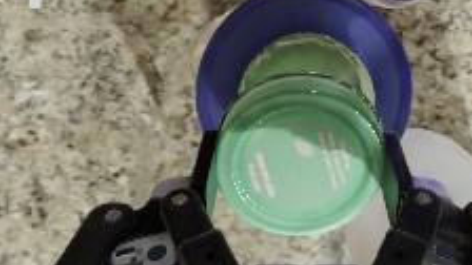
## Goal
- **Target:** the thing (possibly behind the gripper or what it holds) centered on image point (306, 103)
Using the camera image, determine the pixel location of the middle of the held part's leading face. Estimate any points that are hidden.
(300, 145)
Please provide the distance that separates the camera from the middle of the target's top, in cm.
23.5 cm
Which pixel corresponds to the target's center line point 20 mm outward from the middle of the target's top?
(309, 113)
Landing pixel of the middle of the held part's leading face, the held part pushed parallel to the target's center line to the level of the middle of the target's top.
(298, 129)
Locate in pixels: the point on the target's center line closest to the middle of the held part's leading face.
(309, 117)
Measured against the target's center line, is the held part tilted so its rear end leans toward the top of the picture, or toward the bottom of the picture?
down
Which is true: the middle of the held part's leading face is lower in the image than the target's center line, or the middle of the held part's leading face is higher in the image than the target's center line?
lower
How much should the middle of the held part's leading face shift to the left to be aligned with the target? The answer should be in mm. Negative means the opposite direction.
-4.0
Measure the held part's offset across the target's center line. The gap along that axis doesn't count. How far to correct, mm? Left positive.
-4.0 mm
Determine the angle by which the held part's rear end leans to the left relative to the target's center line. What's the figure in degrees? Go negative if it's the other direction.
1
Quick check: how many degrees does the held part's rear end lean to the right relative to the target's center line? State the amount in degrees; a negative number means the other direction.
-1
